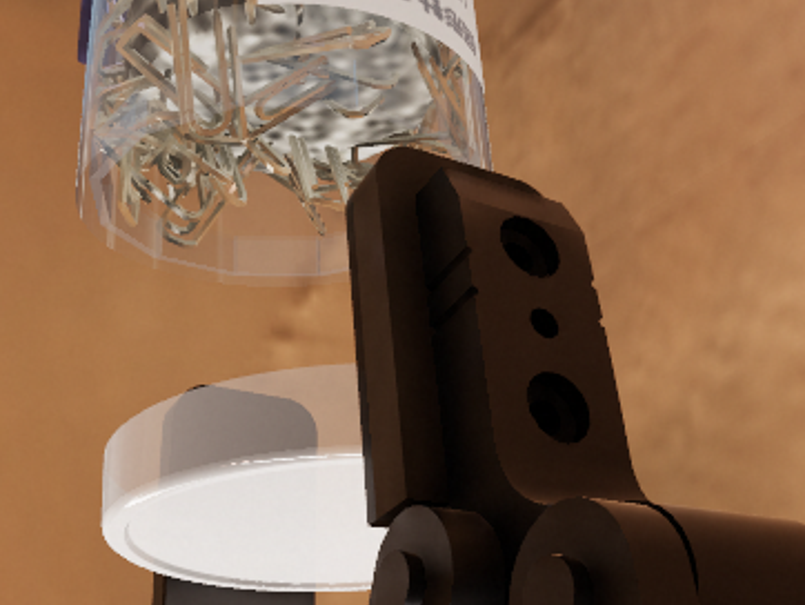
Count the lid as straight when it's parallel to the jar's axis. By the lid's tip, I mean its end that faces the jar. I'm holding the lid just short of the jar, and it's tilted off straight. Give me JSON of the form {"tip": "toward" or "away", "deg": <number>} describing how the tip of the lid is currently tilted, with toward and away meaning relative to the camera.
{"tip": "away", "deg": 7}
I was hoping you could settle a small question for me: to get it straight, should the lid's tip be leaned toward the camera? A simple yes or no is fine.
Yes
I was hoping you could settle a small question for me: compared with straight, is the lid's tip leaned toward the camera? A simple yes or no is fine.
No
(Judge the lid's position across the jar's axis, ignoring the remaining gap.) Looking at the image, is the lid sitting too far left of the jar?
No
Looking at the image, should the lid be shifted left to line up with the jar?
Yes
